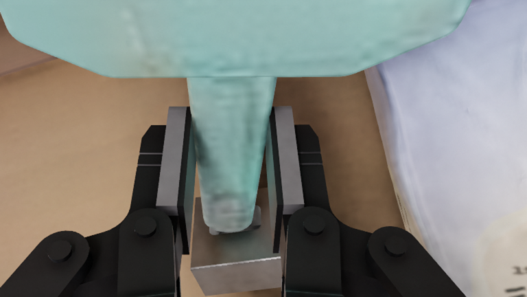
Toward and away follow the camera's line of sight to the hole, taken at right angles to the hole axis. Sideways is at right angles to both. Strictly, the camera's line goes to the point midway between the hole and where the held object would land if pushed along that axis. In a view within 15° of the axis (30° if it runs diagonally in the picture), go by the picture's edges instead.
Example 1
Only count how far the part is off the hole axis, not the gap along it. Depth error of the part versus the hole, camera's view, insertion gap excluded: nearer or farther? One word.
nearer
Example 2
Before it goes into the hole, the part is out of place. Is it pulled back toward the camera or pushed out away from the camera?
Pulled back
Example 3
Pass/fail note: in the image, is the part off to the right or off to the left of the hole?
Off to the left
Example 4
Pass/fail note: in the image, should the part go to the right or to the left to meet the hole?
To the right
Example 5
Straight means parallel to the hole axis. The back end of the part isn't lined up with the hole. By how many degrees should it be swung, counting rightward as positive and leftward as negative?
-12°
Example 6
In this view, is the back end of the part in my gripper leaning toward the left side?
No
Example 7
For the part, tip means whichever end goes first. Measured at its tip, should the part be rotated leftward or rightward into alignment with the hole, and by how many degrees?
Rightward, 12°
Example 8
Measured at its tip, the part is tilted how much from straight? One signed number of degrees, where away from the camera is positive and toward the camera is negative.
+9°
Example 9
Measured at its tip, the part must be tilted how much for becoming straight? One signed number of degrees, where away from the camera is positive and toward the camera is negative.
-9°
